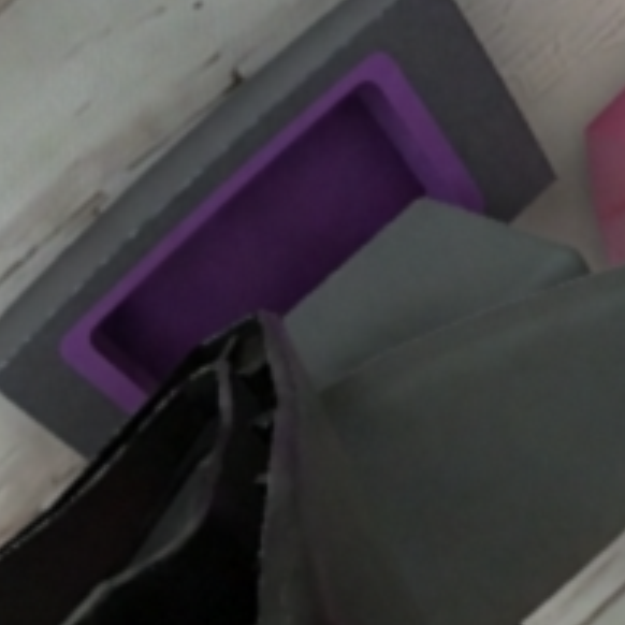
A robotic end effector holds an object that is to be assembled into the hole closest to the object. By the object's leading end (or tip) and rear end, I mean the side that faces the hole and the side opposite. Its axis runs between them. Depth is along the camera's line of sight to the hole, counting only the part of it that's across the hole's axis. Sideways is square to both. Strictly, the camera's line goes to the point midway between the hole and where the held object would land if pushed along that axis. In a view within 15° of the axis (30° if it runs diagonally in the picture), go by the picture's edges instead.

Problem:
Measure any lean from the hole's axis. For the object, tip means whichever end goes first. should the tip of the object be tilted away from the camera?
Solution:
no
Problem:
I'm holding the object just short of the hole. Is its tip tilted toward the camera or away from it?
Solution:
Away from the camera.
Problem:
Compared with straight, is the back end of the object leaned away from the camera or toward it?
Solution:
Toward the camera
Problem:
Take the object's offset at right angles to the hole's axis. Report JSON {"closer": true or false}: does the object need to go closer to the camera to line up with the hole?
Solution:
{"closer": true}
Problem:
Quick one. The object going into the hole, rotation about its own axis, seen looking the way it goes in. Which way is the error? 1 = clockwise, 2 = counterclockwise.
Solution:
1
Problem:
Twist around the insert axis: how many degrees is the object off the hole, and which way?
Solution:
2°, clockwise
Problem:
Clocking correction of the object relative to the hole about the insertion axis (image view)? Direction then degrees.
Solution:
CCW 2 deg
